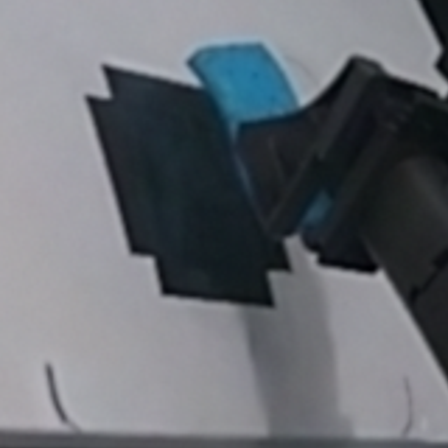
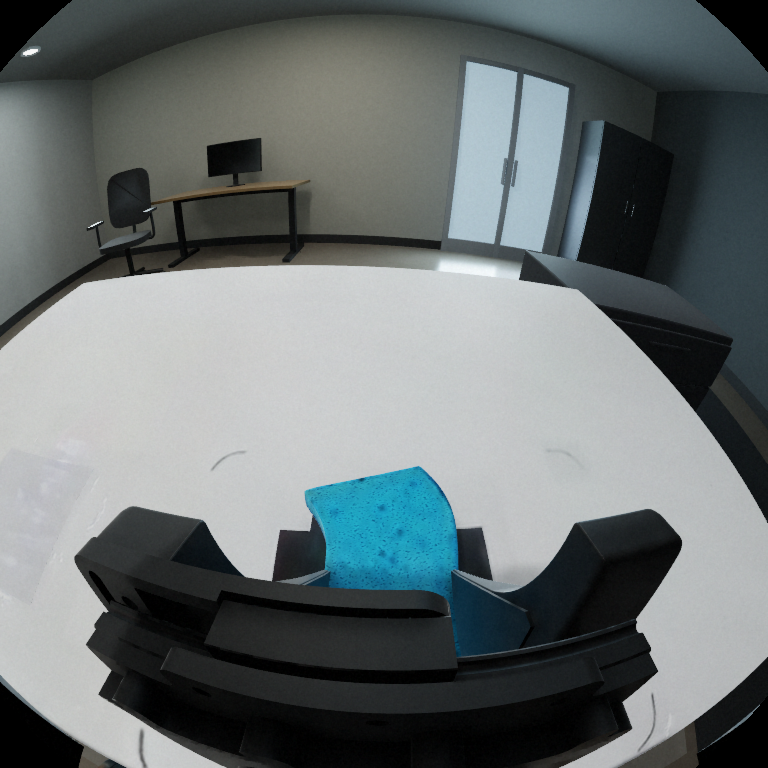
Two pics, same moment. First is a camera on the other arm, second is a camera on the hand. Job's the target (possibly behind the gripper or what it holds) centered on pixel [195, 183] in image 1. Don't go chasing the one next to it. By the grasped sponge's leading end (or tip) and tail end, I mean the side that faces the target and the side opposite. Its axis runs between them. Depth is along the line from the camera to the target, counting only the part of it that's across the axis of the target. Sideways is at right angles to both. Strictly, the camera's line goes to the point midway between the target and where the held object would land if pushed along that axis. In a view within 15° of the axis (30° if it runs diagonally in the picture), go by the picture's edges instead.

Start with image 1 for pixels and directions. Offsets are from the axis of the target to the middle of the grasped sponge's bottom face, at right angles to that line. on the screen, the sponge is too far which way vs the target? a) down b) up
a

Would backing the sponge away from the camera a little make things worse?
No

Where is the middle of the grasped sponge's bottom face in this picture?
(260, 144)

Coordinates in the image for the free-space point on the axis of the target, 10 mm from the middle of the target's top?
(205, 175)

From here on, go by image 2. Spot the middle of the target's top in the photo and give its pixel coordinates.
(384, 599)

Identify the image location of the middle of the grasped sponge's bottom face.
(388, 582)

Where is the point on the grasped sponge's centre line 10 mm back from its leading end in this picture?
(390, 576)

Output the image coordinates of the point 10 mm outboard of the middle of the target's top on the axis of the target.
(385, 595)

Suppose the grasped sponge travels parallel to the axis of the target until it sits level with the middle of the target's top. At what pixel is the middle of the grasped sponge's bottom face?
(382, 610)

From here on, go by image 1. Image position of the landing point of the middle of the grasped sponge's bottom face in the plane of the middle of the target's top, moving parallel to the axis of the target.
(197, 195)
